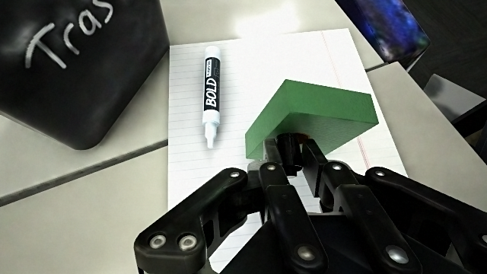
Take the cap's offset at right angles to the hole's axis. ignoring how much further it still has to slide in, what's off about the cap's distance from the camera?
it's too close
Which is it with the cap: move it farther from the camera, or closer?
Move it farther from the camera, 11 mm.
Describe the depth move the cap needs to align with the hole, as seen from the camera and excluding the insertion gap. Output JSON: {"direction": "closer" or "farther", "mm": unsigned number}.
{"direction": "farther", "mm": 11}
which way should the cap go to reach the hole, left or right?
right
